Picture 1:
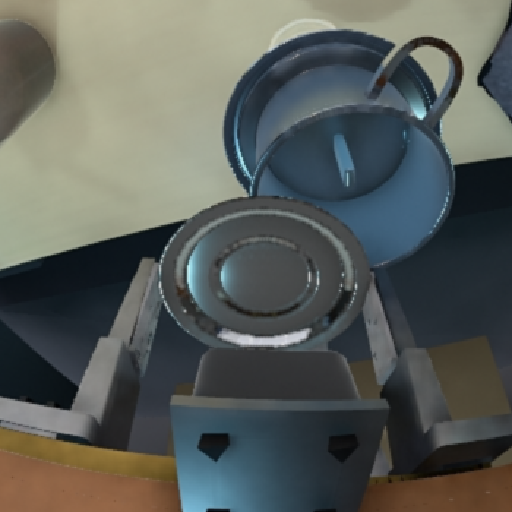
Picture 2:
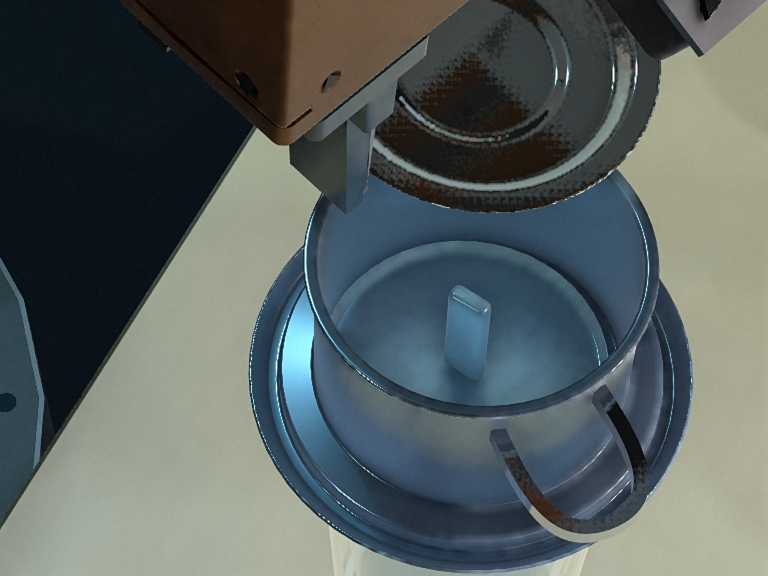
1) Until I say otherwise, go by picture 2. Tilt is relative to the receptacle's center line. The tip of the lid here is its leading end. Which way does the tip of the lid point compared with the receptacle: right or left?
Left
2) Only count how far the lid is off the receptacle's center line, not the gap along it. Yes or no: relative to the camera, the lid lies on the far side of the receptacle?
Yes
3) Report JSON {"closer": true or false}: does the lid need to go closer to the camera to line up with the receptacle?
{"closer": true}
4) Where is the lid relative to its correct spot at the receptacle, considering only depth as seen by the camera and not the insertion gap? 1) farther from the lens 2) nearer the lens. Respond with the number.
1
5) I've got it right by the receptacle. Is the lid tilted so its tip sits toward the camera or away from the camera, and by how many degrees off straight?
Tip away from the camera, 5°
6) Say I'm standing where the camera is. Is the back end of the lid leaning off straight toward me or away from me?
Toward
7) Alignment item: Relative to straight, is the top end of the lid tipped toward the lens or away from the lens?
The top end is tipped 5° toward the lens.
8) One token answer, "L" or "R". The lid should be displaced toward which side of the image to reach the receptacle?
R
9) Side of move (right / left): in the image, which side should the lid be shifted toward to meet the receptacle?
Right
